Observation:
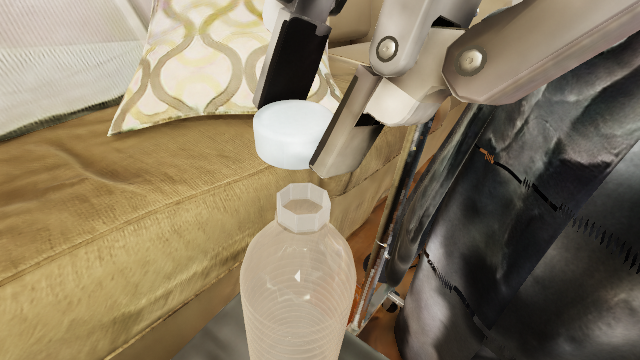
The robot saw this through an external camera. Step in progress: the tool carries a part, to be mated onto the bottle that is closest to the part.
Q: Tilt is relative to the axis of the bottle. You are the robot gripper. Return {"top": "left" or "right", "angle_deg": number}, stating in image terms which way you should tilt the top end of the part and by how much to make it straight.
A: {"top": "right", "angle_deg": 3}
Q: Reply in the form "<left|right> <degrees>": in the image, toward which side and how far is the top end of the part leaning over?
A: left 3
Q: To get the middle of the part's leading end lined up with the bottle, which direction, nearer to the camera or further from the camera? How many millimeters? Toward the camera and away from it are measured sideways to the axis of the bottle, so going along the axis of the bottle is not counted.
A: 0.3 mm further
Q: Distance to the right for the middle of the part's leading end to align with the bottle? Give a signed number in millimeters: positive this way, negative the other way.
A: 4.5
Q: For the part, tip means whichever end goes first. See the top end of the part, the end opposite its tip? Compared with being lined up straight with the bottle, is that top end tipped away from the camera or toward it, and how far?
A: Toward the camera, 3 degrees.
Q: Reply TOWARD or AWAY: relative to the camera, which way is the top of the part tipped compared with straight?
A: TOWARD
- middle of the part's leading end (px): (295, 146)
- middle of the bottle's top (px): (303, 198)
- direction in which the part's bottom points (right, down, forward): [-0.04, 0.77, 0.64]
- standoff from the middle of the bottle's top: 26.0 mm
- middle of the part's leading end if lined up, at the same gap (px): (307, 146)
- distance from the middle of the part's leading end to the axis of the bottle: 4.5 mm
